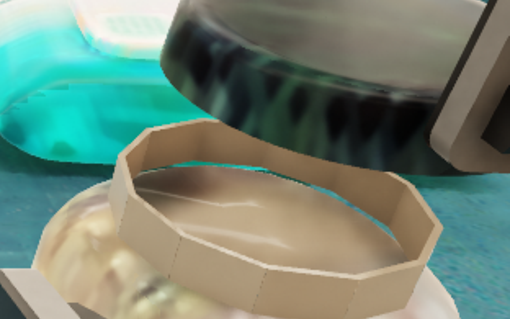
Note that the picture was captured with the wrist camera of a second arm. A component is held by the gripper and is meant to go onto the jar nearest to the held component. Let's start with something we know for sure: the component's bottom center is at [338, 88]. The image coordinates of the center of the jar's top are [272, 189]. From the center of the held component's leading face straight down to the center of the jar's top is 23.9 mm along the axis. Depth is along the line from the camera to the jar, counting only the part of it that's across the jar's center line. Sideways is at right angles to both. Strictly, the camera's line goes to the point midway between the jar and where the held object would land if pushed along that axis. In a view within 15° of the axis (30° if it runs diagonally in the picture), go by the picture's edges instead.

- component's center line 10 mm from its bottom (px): [357, 43]
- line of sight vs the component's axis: 68°
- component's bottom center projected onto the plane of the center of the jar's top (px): [302, 187]
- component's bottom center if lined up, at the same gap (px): [306, 90]
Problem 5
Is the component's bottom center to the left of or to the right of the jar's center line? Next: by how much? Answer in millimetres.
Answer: right, 5.2 mm
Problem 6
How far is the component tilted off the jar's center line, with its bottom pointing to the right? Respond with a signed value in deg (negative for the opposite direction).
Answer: -2
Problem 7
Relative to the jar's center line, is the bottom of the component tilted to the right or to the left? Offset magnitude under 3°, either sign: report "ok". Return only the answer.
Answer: ok
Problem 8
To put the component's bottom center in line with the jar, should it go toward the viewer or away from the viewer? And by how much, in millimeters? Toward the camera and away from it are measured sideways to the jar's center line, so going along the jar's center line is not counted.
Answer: toward, 4.3 mm
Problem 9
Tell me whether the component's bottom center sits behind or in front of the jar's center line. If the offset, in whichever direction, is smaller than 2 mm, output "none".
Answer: behind
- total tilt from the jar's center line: 2°
